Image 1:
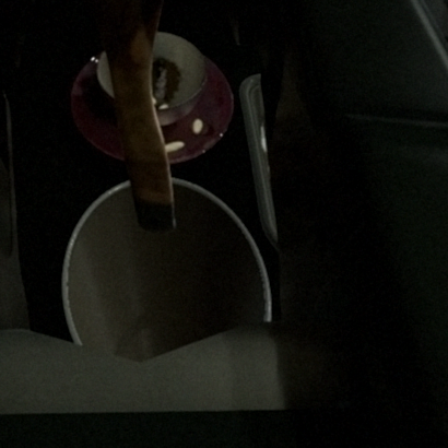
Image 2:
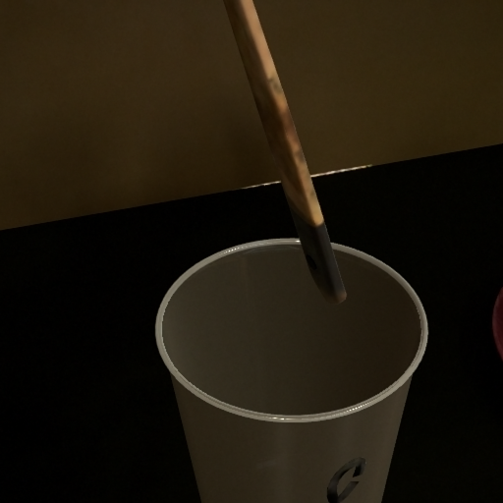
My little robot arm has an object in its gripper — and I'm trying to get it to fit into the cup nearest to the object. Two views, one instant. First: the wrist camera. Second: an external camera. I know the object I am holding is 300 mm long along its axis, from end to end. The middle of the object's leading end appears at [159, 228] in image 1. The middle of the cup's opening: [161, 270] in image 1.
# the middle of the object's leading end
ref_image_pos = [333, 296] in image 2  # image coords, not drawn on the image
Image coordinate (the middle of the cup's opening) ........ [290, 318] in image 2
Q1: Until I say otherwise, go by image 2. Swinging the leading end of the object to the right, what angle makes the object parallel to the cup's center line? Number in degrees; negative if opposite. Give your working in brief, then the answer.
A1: Leading end at [333, 296]
50 mm back along its center line: [304, 200]
If it were straight, that would be at [337, 183]
The difference has a component of 32.9 px to the left
At about 3.0 px/mm, that's 32.9 / 3.0 = 11.0 mm
Its top leans asin(11.0 / 50) = 13° that way, so its leading end points to the right
So: -13
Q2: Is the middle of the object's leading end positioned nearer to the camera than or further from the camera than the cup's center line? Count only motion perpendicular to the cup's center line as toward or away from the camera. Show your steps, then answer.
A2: Image 2: leading end at [333, 296], cup at [290, 318]
Image 1: leading end at [159, 228], cup at [161, 270]
Let g be the gap along the axis, d the offset away from image 2's camera, and s the offset to the right in image 2
s ≈ 15.2 mm
In image 2 it looks 8.0 mm out along the axis: 0.75 g + 0.66 d - 0.02 s = 8.0
In image 1 it looks 0.4 mm across the axis (right is positive): -0.78 d + 0.62 s = 0.4
Solving: g = 0.9 mm, d = 11.6 mm
So: Further
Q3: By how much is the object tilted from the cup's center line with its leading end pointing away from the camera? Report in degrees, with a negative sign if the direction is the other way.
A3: 9
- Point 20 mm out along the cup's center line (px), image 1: [159, 245]
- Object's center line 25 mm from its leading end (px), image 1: [157, 211]
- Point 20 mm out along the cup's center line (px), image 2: [291, 275]
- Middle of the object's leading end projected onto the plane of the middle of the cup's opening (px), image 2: [333, 298]
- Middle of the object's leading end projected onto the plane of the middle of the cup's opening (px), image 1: [159, 229]
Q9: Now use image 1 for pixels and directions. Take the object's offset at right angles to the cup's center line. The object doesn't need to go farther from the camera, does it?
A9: No, it doesn't.
